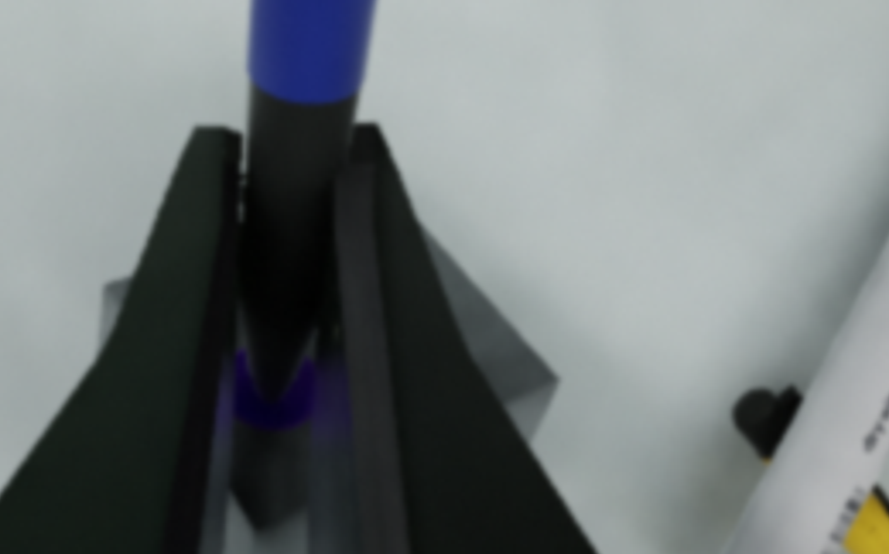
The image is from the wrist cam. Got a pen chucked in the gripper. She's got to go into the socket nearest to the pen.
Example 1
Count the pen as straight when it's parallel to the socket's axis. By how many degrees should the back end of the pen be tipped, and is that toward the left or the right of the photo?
5°, toward the right.
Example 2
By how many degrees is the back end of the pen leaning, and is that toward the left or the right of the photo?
5°, toward the left.
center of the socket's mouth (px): (271, 385)
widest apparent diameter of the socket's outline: 97 px
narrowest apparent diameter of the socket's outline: 79 px
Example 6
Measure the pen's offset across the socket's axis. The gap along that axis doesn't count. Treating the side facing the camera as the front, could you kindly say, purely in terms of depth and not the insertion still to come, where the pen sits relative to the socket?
In front of it
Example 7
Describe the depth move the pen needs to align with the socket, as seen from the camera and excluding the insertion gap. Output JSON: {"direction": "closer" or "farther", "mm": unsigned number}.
{"direction": "farther", "mm": 1.6}
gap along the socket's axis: 0.7 mm
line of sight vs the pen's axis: 39°
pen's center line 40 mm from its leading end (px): (303, 95)
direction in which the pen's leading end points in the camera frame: [-0.15, 0.82, 0.55]
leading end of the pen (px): (271, 393)
